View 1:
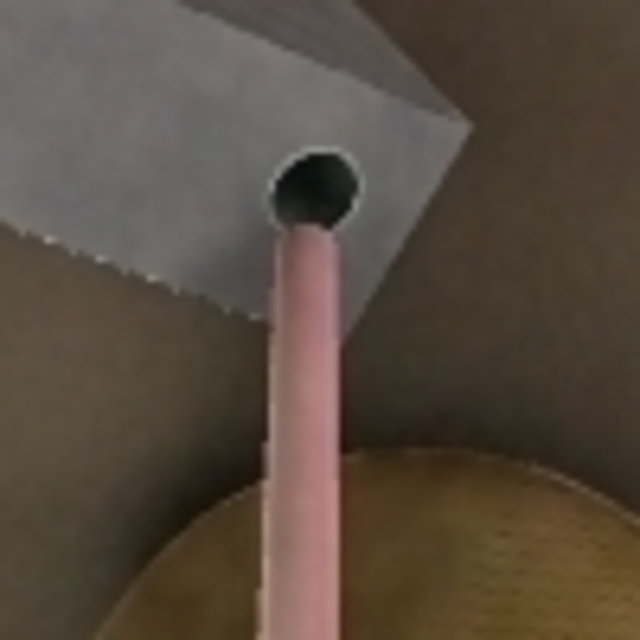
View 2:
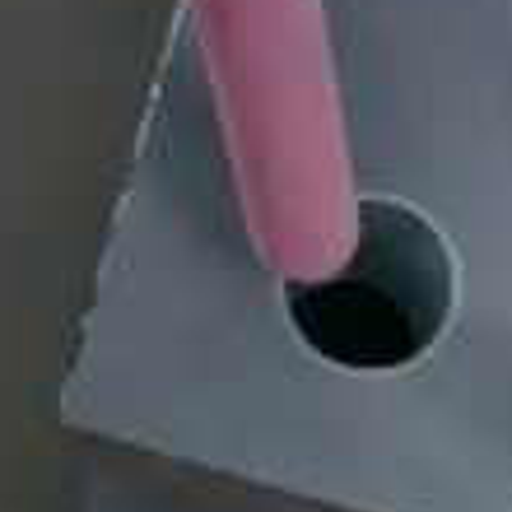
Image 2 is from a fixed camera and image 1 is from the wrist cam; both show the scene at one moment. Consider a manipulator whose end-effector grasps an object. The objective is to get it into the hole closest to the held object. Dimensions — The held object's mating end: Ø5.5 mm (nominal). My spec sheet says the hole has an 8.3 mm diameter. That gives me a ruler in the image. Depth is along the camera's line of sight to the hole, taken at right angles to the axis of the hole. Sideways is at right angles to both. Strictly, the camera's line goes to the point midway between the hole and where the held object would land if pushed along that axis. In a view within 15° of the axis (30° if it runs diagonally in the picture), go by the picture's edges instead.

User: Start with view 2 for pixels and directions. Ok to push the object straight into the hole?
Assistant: No. Swing the object's rear end 7° right and 21° toward the bottom of the picture, pivoting on its leading end. Move the object 3.1 mm right and 1.5 mm toward the bottom of the picture. Then guide it straight in.
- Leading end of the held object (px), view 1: [306, 241]
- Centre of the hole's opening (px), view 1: [314, 193]
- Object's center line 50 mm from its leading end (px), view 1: [299, 572]
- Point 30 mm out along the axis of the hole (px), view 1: [449, 353]
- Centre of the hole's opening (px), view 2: [369, 284]
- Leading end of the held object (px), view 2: [308, 245]
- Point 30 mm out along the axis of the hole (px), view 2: [399, 204]
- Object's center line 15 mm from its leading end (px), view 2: [274, 87]
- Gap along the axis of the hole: 3.5 mm
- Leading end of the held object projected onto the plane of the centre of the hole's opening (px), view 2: [307, 254]
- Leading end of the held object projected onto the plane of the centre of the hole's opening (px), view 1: [291, 223]
